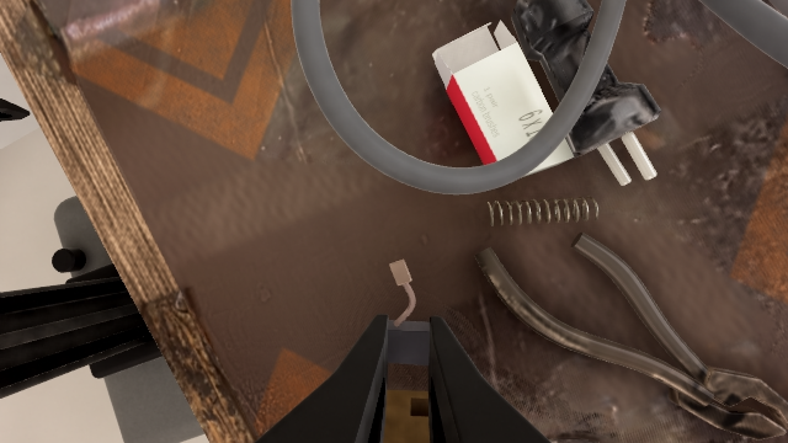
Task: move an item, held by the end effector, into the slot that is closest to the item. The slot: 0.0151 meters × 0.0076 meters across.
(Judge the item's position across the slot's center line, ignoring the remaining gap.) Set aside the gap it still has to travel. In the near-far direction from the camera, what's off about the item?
It's too near the camera.

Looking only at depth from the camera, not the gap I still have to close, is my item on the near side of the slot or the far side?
It's on the near side.

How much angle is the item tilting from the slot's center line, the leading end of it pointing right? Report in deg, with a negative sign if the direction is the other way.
1

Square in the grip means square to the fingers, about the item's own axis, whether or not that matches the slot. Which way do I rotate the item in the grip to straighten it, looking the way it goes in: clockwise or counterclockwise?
counterclockwise

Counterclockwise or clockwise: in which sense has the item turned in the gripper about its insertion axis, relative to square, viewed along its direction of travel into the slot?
Clockwise

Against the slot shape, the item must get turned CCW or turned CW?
CCW

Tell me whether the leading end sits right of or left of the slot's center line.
Left

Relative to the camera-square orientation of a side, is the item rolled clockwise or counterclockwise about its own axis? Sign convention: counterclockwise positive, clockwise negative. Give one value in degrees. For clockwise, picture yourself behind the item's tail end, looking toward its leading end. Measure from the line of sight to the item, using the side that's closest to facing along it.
-6

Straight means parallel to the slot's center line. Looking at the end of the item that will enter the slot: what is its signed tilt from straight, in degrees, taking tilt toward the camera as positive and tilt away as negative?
4°

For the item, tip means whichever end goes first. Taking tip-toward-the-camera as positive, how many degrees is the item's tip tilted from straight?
4 degrees

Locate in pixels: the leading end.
(408, 359)

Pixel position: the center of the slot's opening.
(434, 407)

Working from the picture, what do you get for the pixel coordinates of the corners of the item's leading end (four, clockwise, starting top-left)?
(386, 352), (432, 355), (431, 366), (383, 363)

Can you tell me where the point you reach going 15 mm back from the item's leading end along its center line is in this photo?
(407, 308)

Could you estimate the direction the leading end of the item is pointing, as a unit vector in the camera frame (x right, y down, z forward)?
[0.02, 0.96, 0.29]

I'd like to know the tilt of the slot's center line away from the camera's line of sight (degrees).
46 degrees

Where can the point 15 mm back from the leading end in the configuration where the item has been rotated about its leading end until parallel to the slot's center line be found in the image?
(408, 310)

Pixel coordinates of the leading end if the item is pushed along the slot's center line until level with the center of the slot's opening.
(407, 438)

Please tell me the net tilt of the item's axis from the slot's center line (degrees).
4 degrees
